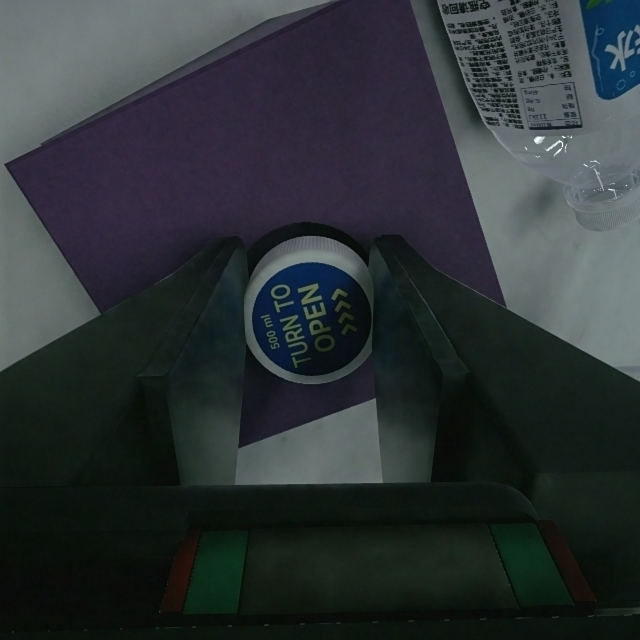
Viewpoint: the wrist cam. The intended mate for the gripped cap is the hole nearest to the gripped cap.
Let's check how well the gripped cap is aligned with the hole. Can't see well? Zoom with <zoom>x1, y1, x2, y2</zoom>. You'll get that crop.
<zoom>160, 170, 460, 470</zoom>
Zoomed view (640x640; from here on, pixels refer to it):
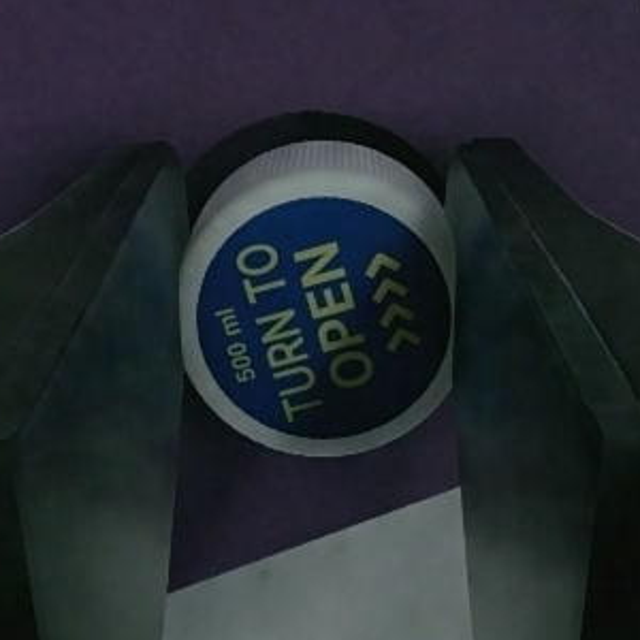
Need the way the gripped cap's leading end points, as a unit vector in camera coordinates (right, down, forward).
[-0.02, -0.31, 0.95]
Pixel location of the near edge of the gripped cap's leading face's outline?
(325, 139)
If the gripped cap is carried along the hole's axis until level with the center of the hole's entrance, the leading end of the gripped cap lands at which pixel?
(323, 263)
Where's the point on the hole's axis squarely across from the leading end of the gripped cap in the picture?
(313, 275)
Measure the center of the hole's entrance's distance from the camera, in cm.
13.5 cm
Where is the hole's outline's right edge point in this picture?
(465, 264)
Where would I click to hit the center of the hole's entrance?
(313, 261)
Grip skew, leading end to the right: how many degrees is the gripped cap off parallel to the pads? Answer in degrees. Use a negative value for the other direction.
0
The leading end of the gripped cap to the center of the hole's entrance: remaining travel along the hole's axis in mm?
4.1 mm
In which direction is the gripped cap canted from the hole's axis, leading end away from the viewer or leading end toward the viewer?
Away
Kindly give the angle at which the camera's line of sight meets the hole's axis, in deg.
21°
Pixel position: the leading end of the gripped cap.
(323, 277)
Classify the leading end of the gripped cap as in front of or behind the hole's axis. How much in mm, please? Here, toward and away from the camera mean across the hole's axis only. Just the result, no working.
Behind, 0.2 mm
